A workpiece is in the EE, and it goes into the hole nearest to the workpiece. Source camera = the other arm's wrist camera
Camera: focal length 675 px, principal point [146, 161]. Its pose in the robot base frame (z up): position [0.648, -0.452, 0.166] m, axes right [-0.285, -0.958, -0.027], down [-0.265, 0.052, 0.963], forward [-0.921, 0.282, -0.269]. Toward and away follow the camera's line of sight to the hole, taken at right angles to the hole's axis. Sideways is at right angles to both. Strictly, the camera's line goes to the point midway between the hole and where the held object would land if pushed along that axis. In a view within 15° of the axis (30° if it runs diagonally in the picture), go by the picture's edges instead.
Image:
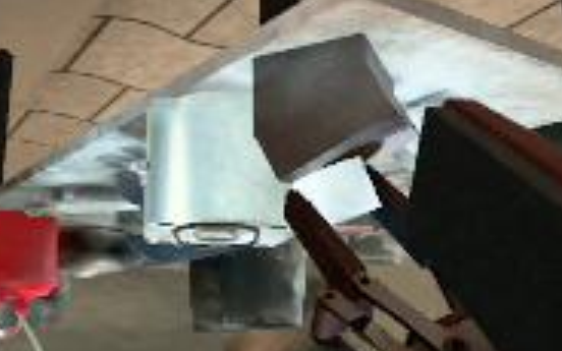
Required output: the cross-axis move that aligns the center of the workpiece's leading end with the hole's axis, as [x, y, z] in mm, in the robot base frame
[-21.8, -12.9, -6.1]
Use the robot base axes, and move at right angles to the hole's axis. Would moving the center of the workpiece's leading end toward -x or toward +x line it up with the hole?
-x
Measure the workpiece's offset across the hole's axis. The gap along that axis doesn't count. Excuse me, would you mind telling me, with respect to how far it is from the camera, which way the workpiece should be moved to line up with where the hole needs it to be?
Farther from the camera
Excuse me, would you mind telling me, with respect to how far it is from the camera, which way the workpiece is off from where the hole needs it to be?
Too near the camera
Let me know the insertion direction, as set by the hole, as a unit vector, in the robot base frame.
[0.00, 0.43, -0.90]
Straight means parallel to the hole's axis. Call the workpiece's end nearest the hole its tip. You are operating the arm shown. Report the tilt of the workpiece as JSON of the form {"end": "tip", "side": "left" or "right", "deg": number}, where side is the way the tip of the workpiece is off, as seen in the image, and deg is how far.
{"end": "tip", "side": "right", "deg": 7}
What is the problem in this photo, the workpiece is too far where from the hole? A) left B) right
A
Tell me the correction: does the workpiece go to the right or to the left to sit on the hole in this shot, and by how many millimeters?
To the right, 11.9 millimeters
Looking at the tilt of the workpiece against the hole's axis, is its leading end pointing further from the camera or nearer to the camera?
Nearer
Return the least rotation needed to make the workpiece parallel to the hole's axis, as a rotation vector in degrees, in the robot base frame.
[6, 9, 4]
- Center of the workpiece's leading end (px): [325, 171]
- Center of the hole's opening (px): [346, 162]
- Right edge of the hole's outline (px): [381, 144]
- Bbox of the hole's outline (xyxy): [312, 142, 381, 182]
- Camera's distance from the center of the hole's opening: 39.4 cm
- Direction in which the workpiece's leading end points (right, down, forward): [-0.34, -0.92, 0.19]
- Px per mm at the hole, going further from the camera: 0.4
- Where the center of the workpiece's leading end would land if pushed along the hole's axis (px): [321, 164]
